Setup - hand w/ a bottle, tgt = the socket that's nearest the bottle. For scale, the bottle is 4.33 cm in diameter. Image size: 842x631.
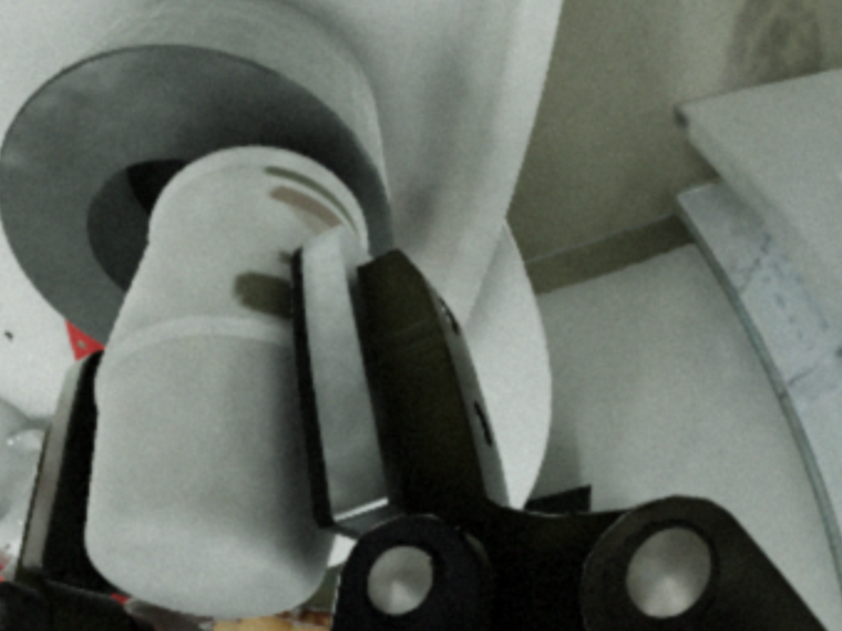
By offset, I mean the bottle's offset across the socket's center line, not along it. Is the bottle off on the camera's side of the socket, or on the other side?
the camera's side

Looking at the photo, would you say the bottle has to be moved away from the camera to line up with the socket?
Yes

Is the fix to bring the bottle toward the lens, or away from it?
Away from the lens, 16.9 mm.

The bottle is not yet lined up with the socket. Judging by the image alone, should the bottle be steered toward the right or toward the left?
Toward the left

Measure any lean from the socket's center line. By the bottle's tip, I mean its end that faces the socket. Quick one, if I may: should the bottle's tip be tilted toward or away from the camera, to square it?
Toward

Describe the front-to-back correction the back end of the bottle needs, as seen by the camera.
Leaning away from the camera
